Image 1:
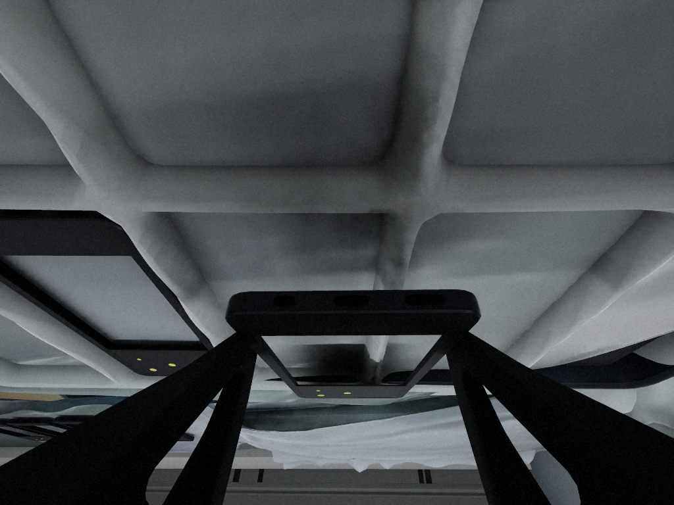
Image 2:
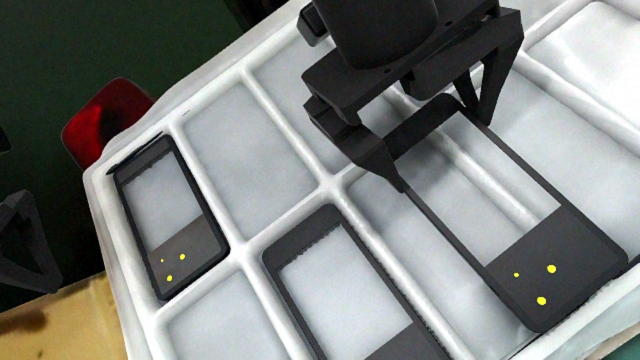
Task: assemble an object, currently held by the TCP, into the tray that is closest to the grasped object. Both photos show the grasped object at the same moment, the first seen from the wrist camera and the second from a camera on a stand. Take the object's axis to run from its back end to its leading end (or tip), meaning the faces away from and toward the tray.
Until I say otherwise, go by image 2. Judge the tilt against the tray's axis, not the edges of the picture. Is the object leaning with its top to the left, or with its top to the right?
Top to the right
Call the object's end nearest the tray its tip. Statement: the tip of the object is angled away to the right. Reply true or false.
false
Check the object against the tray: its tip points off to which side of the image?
Left
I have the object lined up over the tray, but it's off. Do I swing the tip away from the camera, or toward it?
Toward the camera.
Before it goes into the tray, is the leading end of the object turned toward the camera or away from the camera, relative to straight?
away
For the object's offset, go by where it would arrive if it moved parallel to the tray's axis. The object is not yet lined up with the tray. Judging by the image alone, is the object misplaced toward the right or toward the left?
Toward the right
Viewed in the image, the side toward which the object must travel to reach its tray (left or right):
Left
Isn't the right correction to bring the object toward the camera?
Yes
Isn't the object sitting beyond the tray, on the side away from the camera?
Yes
